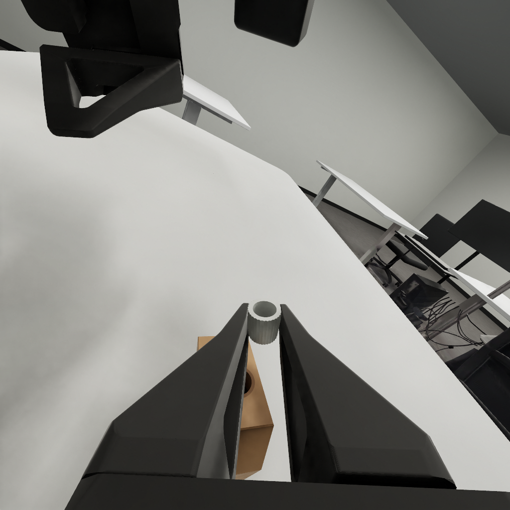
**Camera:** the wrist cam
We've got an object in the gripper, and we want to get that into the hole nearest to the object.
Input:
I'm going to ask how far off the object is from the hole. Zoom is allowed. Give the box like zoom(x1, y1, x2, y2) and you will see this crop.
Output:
zoom(160, 300, 310, 450)
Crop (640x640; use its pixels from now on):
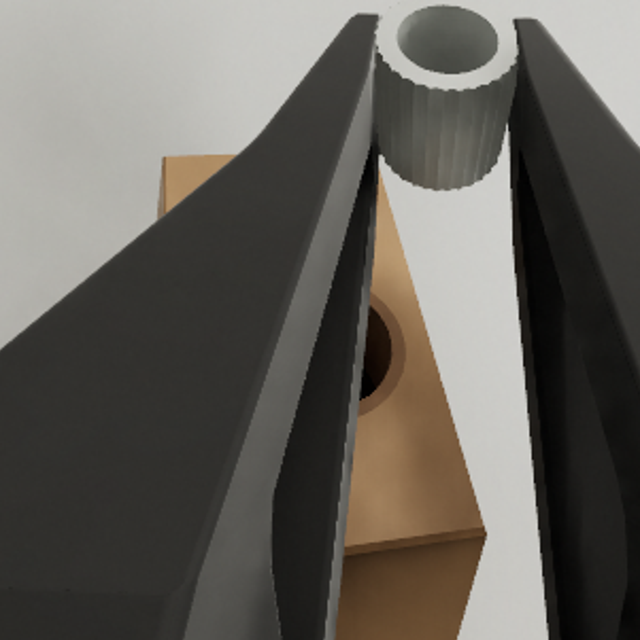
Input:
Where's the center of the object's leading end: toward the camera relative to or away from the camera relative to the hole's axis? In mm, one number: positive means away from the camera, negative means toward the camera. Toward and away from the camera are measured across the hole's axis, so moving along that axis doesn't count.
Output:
+9
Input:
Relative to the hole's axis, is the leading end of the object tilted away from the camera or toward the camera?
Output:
away
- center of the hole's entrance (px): (321, 343)
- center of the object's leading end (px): (438, 145)
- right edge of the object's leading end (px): (501, 154)
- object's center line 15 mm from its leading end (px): (446, 45)
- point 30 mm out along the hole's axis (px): (360, 134)
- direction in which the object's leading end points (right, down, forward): [-0.04, 0.88, 0.47]
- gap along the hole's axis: 24 mm
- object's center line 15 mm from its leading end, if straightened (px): (462, 35)
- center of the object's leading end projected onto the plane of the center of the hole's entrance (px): (405, 300)
